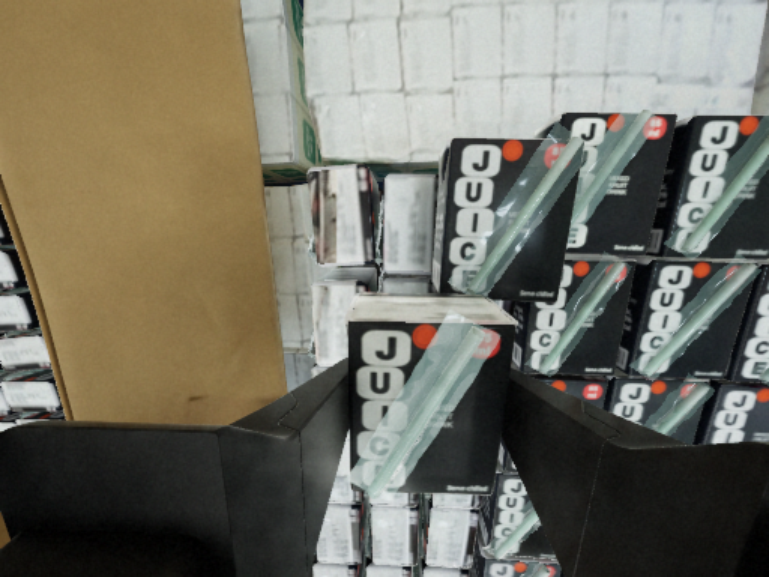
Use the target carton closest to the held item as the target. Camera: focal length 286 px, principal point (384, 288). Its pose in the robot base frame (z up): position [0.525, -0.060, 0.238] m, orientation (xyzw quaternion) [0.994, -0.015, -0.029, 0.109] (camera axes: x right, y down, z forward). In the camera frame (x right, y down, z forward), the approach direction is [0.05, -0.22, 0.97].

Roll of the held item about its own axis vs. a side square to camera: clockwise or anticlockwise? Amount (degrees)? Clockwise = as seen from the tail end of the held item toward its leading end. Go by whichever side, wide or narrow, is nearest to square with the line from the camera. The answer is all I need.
clockwise, 12 degrees
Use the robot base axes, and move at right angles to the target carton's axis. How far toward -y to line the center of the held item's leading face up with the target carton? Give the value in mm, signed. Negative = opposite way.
-2.8
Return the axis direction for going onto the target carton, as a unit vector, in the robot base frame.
[0.00, 0.00, -1.00]
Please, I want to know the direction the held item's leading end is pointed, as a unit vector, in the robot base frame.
[-0.04, 0.03, -1.00]
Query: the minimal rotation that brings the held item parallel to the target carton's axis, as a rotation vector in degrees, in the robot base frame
[-2, -2, 0]
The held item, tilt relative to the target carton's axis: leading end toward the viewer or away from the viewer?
toward
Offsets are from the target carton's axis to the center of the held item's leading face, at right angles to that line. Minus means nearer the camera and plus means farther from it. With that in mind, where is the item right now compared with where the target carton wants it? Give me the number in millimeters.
+2.9 mm
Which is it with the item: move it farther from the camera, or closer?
Move it closer to the camera, 2.9 mm.
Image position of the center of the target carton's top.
(409, 324)
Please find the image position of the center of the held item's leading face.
(416, 362)
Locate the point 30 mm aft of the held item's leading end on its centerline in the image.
(425, 411)
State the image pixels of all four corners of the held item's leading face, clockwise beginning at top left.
(359, 290), (481, 292), (467, 426), (360, 423)
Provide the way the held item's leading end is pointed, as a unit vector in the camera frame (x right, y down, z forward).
[0.02, -0.25, 0.97]
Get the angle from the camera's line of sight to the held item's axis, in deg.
29 degrees
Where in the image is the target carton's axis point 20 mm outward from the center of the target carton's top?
(410, 338)
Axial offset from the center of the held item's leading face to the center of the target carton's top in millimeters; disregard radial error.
39.3 mm
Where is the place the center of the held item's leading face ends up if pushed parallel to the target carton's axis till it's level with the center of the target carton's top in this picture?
(412, 328)
